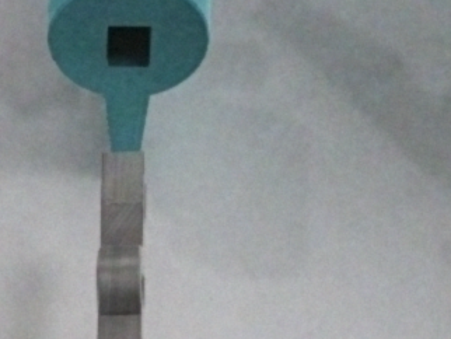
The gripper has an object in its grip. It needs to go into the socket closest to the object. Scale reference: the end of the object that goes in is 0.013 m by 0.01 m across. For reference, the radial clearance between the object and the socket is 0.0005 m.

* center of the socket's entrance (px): (128, 47)
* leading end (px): (125, 170)
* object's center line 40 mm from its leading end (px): (121, 316)
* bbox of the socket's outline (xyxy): [105, 26, 152, 66]
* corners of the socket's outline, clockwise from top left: (105, 26), (152, 26), (148, 66), (106, 66)
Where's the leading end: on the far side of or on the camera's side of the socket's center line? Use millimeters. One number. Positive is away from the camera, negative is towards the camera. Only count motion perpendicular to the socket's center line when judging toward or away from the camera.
-1
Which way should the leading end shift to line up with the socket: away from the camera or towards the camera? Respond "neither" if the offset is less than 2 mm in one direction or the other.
neither
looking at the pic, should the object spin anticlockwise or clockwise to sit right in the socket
clockwise
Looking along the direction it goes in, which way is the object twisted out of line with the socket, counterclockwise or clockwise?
It's twisted 5.8° counterclockwise out of line.
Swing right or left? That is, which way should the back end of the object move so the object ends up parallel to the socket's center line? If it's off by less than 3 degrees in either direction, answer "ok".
ok
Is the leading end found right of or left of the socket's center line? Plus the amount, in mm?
0 mm
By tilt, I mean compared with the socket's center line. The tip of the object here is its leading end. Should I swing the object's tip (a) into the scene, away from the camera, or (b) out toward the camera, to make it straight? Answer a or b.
b
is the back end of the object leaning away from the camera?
no
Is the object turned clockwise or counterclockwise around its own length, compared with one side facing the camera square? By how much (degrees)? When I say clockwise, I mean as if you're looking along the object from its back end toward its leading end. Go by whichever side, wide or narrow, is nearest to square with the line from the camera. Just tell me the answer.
counterclockwise, 5.9 degrees
